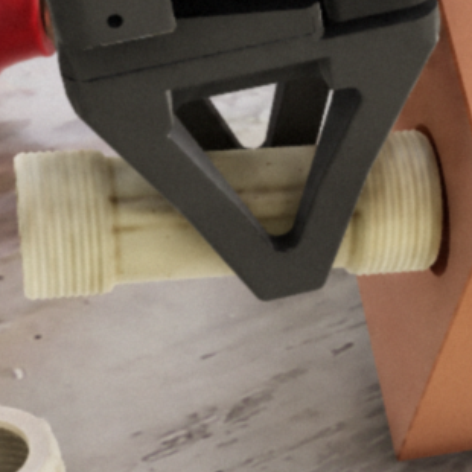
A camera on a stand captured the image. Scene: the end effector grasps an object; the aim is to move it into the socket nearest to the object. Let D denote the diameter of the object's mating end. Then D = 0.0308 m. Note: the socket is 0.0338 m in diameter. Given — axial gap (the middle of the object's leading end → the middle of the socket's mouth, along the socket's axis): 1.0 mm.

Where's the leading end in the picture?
(424, 200)
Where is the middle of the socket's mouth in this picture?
(429, 200)
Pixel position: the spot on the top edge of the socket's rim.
(419, 123)
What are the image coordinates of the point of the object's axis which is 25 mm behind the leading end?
(312, 207)
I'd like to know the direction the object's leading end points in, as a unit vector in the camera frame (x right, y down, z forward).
[0.97, -0.07, 0.23]
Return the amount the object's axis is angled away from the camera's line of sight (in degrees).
75°
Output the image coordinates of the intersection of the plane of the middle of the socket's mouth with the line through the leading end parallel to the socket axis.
(429, 199)
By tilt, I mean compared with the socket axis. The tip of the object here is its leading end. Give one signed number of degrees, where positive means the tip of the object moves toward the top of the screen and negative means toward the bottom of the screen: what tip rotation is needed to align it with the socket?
3
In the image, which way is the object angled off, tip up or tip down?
Tip down
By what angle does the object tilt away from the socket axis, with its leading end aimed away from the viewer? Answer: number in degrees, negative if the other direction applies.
1
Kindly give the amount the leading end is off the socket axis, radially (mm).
0.2 mm
